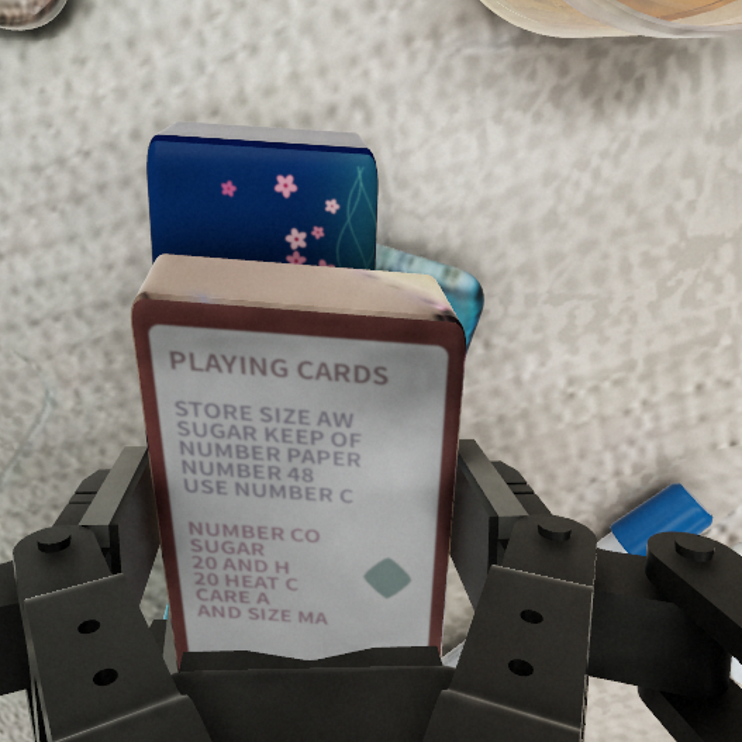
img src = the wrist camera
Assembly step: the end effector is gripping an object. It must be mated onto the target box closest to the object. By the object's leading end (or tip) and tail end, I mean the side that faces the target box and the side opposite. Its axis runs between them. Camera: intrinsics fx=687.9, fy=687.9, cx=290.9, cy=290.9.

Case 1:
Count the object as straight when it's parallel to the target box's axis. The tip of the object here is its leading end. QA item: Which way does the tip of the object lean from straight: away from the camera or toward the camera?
The tip leans 2° toward the camera.

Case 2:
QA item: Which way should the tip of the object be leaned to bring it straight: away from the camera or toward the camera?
The tip should be leaned 2° away from the camera.

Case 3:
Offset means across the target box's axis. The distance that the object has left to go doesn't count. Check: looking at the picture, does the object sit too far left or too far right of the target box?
Too far right

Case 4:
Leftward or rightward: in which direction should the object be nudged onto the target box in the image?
Leftward

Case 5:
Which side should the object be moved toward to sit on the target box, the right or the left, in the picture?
left

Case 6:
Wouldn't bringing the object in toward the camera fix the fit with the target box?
No
